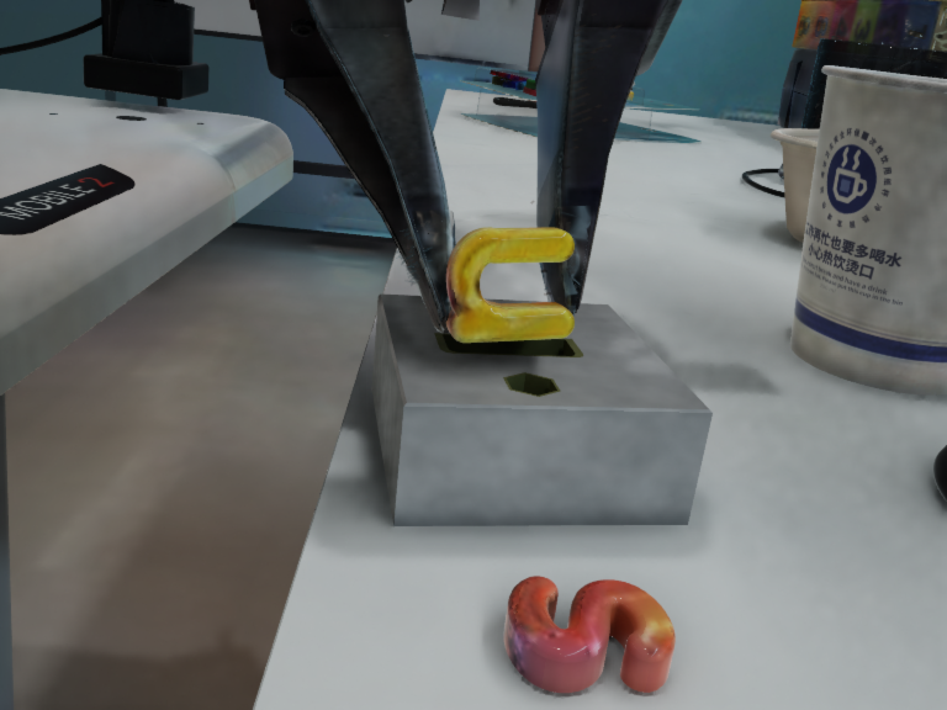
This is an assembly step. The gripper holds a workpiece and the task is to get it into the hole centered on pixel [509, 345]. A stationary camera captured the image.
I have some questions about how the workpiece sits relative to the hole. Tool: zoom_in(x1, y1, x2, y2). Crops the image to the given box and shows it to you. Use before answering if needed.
zoom_in(380, 130, 690, 440)
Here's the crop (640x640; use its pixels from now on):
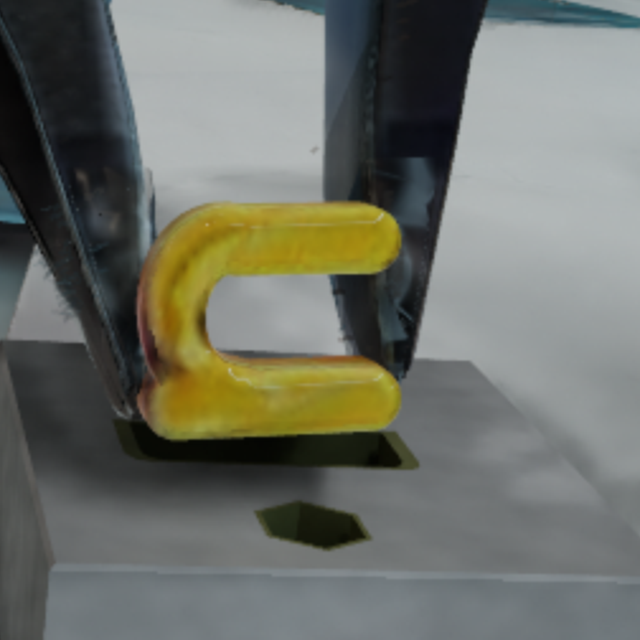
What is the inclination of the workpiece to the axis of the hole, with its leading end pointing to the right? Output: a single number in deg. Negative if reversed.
7
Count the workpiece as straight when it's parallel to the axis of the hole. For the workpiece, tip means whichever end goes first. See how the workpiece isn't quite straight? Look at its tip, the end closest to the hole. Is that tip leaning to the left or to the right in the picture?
Right
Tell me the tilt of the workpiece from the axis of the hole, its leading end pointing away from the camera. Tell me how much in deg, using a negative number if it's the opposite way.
-7
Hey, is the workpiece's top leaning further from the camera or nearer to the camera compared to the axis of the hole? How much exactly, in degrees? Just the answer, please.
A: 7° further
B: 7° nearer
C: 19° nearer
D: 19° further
A
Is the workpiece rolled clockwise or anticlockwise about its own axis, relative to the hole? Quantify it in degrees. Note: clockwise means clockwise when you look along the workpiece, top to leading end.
Clockwise, 2°
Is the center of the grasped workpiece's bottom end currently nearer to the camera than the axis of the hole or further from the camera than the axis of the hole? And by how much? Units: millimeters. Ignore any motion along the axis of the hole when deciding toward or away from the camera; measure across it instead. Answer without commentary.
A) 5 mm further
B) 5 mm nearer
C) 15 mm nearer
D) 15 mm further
C
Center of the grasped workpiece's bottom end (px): (269, 432)
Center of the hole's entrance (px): (266, 444)
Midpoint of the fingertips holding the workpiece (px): (261, 390)
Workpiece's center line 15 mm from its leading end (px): (269, 272)
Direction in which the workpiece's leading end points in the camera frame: [0.01, 0.97, 0.23]
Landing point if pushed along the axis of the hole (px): (260, 497)
